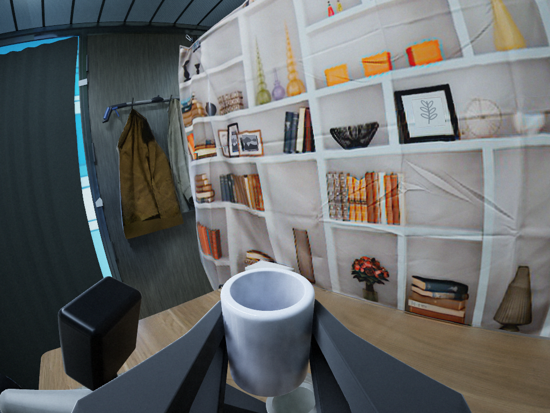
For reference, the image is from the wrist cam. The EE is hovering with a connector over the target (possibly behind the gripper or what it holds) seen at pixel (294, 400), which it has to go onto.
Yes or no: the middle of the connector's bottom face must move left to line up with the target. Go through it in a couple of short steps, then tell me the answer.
Bottom at (268, 368), target at (294, 400)
Gap along the axis ≈ 19.0 mm
Pushed straight on, it lands at (275, 396)
Its miss has a component of 17.0 px left
Scale that way ≈ 2.19 px/mm
Offset = 17.0 / 2.19 = 7.8 mm
So: No
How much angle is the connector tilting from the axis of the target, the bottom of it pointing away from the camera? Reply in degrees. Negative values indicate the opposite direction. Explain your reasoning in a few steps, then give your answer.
If it were straight, the connector would be seen about 49° from end-on
It's seen about 41° from end-on
Its upper end leans 49 - 41 = 8° towards the camera, so its bottom points away from the camera
So: 8
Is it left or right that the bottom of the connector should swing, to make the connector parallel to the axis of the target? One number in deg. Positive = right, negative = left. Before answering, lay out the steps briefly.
Bottom at (268, 368)
30 mm back along its center line: (268, 315)
If it were straight, that would be at (256, 311)
The difference has a component of 10.8 px right
At about 2.65 px/mm, that's 10.8 / 2.65 = 4.1 mm
Its upper end leans asin(4.1 / 30) = 8° that way, so its bottom points left
So: 8
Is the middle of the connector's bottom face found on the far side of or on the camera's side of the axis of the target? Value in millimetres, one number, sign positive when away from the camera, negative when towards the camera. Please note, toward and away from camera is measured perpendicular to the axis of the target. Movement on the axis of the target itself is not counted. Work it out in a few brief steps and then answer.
Bottom at (268, 368), target at (294, 400)
Gap along the axis ≈ 19.0 mm
Pushed straight on, it lands at (275, 396)
Its miss has a component of 8.2 px away from the camera
Scale that way ≈ 1.51 px/mm
Offset = 8.2 / 1.51 = 5.4 mm
So: 5.4
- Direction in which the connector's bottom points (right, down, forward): [0.00, 0.96, 0.27]
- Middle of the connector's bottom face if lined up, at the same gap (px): (288, 372)
